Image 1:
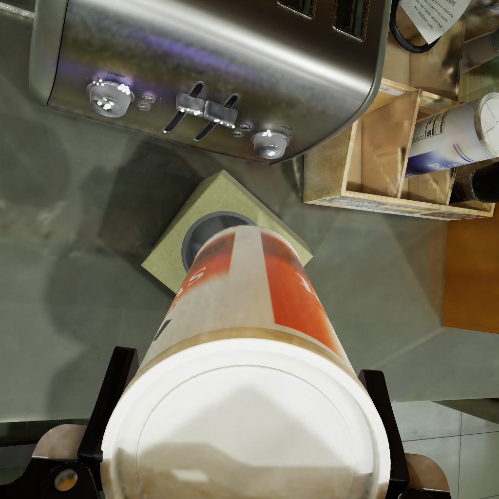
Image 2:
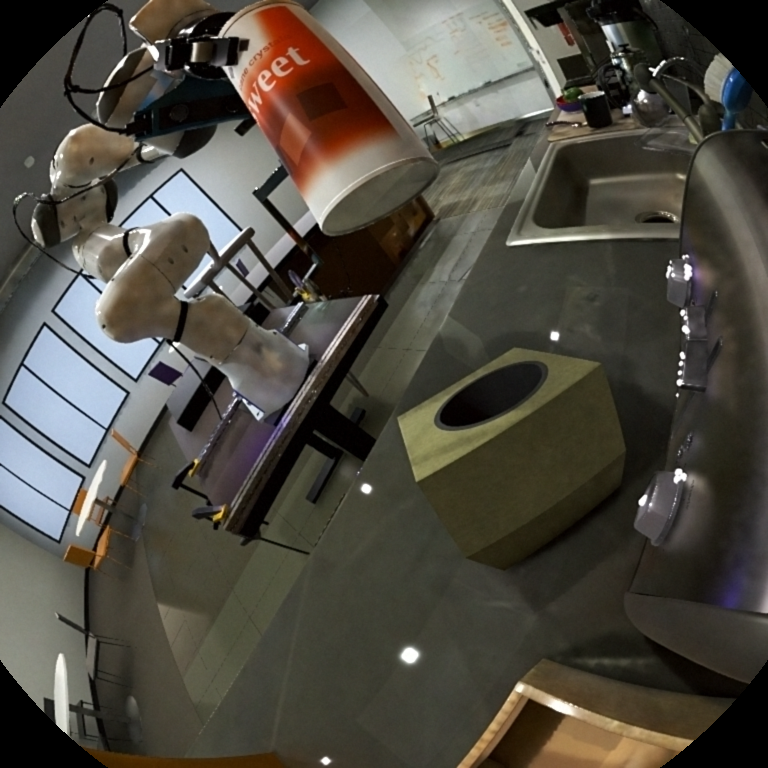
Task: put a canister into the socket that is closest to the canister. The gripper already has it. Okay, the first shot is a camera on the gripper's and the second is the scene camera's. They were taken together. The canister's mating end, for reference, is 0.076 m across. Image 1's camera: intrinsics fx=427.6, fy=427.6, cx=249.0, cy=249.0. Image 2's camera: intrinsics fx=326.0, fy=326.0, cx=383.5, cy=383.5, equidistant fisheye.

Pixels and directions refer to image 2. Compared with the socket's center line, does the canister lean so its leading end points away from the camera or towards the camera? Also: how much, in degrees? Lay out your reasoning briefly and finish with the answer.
If it were straight, the canister would be seen about 108° from end-on
It's seen about 107° from end-on
Its rear end leans 108 - 107 = 1° towards the camera, so its leading end points away from the camera
Answer: away, 1°

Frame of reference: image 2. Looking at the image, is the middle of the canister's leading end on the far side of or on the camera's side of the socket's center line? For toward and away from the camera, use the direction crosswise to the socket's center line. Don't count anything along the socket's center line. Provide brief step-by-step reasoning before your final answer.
Image 2: leading end at [382, 200], socket at [489, 392]
Image 1: leading end at [247, 280], socket at [224, 254]
Let g be the gap along the axis, d the offset away from image 2's camera, and s the offset to the right in image 2
s ≈ 1.1 mm
In image 2 it looks 119.5 mm out along the axis: 0.94 g + 0.34 d = 119.5
In image 1 it looks 18.2 mm across the axis (right is positive): -0.68 d - 0.73 s = 18.2
Solving: g = 137.2 mm, d = -27.9 mm
Answer: camera's side

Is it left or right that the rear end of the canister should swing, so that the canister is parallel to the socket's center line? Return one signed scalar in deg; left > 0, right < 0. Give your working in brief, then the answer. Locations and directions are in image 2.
Leading end at [382, 200]
50 mm back along its center line: [340, 138]
If it were straight, that would be at [339, 139]
The difference has a component of 1.6 px right
At about 1.66 px/mm, that's 1.6 / 1.66 = 1.0 mm
Its rear end leans asin(1.0 / 50) = 1° that way, so its leading end points left
Answer: 1
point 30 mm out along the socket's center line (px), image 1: [223, 262]
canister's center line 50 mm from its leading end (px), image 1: [246, 306]
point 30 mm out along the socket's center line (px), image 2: [470, 354]
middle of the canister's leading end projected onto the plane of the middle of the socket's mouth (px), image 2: [498, 406]
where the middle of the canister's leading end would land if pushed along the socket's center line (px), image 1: [247, 237]
